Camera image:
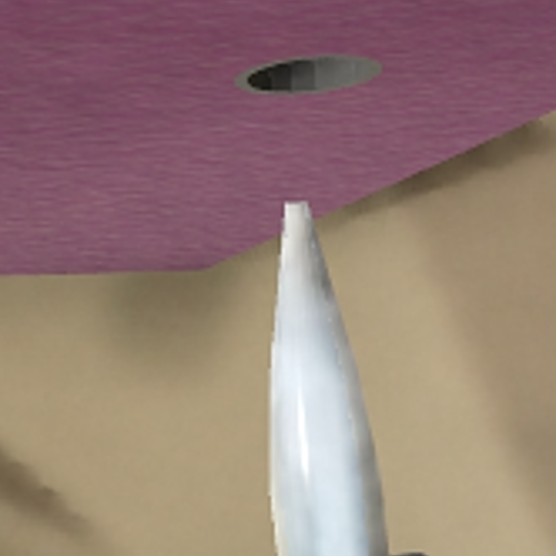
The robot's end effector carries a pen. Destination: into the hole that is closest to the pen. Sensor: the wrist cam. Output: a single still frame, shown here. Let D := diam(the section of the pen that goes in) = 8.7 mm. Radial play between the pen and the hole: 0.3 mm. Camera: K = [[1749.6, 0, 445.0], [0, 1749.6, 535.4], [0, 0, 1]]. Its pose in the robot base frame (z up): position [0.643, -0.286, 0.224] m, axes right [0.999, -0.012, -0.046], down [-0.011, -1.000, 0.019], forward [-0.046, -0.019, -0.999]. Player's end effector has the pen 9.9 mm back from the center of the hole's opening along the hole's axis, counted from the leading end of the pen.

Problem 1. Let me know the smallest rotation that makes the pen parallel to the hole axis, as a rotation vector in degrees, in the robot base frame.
[-15, -2, 2]

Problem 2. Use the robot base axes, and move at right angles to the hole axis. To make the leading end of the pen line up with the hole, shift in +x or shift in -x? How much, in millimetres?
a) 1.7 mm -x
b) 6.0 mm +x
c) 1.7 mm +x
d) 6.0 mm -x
c

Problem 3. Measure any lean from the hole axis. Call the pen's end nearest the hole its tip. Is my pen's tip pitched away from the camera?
No.

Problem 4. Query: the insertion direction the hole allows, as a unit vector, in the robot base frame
[-0.10, 0.99, 0.00]
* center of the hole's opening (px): (308, 75)
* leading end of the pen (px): (296, 202)
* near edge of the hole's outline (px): (306, 59)
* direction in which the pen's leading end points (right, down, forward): [-0.08, -0.96, -0.28]
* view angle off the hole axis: 76 deg
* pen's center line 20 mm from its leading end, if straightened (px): (326, 467)
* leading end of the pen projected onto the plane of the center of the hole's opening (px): (281, 71)
